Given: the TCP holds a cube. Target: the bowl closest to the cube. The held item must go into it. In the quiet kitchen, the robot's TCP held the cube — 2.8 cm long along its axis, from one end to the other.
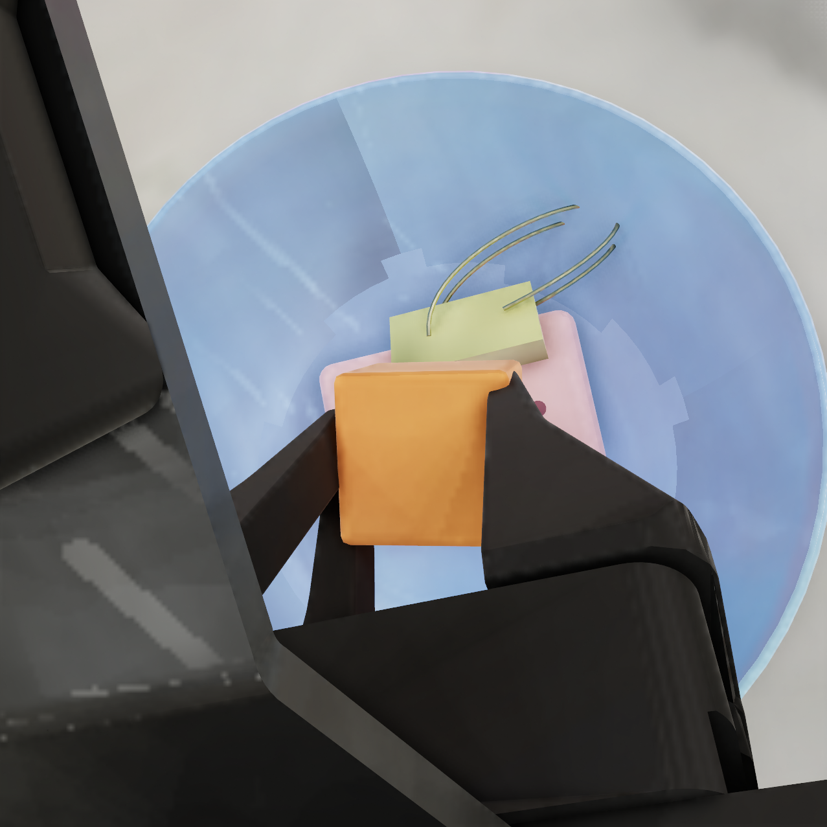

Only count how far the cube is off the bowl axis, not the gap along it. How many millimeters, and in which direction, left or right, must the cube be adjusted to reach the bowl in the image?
5.7 mm, left
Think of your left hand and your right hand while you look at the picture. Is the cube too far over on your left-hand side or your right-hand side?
It's too far over on the right-hand side.
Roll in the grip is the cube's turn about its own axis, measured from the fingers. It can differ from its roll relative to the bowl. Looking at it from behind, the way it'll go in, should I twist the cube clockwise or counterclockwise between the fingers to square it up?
counterclockwise
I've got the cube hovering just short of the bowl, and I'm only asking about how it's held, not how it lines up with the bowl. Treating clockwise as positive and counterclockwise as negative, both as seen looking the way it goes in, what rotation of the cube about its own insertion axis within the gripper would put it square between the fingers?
-12°
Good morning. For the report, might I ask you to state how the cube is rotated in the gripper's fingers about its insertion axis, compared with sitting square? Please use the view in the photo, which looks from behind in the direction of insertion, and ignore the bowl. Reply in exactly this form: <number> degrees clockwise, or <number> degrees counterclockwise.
12 degrees clockwise
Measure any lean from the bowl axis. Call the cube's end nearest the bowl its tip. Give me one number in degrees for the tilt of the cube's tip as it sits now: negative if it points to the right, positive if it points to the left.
-2°
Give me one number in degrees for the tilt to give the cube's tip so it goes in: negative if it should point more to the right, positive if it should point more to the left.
+2°
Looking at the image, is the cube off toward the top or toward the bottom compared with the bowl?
It's off toward the bottom of the image.
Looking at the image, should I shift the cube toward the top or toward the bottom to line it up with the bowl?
Shift it toward the top of the image.
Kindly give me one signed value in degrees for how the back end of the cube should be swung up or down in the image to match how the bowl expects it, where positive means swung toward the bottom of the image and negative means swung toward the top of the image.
-17°
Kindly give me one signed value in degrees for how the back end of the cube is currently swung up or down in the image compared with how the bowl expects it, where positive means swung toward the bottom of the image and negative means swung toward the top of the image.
+17°
